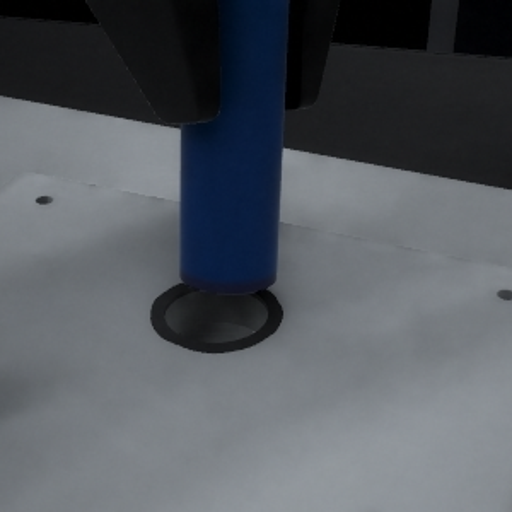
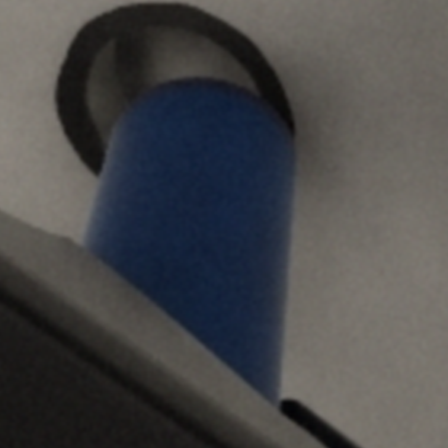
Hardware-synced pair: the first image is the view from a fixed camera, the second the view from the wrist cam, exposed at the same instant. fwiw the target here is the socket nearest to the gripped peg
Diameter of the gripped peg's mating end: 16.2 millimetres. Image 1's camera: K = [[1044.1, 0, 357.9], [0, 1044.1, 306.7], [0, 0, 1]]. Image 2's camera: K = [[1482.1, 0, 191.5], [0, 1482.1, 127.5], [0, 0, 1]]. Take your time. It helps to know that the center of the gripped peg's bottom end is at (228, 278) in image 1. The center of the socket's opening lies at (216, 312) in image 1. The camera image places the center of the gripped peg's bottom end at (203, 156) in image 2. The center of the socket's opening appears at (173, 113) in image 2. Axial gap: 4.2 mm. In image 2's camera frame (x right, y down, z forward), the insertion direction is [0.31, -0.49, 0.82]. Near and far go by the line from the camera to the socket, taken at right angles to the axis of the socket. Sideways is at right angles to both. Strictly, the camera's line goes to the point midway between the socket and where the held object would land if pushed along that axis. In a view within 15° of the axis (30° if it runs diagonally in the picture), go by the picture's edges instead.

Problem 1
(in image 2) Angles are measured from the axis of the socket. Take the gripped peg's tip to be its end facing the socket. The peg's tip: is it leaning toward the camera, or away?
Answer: away

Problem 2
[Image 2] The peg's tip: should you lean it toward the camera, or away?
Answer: toward

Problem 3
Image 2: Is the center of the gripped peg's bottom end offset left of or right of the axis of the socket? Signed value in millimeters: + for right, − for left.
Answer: +4

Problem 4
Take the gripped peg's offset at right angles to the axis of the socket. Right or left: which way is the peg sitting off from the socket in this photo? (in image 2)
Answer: right

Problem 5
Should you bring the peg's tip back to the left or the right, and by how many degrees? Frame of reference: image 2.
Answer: The right, 11°
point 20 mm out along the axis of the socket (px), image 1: (214, 206)
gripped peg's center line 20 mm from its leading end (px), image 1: (231, 161)
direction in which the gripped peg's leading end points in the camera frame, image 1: [-0.07, 0.92, 0.38]
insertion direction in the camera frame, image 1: [-0.06, 0.83, 0.56]
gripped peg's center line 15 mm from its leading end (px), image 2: (184, 258)
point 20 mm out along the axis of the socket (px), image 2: (92, 238)
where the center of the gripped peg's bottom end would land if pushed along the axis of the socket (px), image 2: (217, 132)
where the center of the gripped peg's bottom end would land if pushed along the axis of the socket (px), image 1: (228, 299)

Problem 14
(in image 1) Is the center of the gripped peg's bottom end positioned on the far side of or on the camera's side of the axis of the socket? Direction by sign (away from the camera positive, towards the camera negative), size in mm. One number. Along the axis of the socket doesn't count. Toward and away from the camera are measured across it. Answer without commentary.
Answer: +4

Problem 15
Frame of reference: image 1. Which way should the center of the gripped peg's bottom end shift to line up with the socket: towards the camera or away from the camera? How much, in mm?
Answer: 4 mm towards
